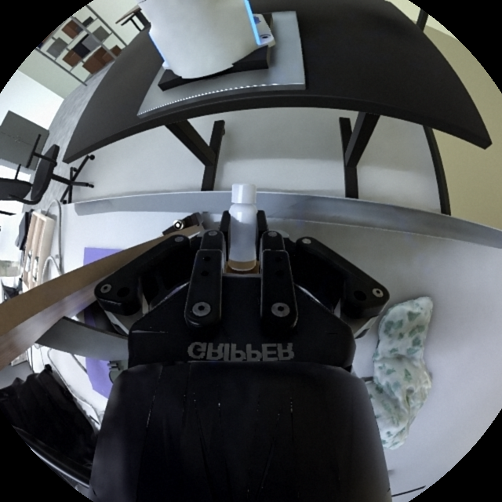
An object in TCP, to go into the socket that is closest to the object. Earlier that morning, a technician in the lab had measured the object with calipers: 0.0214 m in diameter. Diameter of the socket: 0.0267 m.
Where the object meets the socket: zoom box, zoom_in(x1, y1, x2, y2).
zoom_in(170, 130, 340, 300)
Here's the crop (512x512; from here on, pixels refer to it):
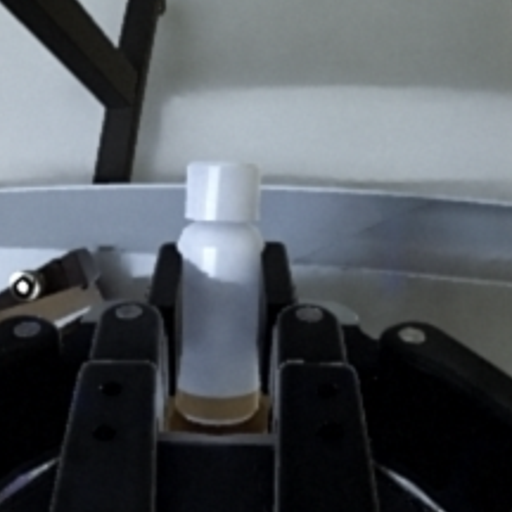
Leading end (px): (216, 411)
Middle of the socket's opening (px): (218, 420)
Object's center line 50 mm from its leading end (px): (222, 216)
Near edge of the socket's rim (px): (222, 450)
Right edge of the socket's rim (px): (269, 414)
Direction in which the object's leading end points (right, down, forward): [-0.04, 0.96, 0.29]
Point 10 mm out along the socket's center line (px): (215, 387)
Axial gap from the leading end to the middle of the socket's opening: 2 mm
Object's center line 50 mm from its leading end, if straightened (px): (197, 224)
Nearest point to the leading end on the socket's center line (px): (217, 412)
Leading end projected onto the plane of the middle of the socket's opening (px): (217, 418)
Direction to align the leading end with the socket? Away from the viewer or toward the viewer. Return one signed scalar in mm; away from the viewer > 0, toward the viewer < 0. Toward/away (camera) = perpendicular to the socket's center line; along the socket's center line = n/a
-1
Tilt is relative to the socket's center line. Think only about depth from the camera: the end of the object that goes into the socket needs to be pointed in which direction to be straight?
Away from the camera
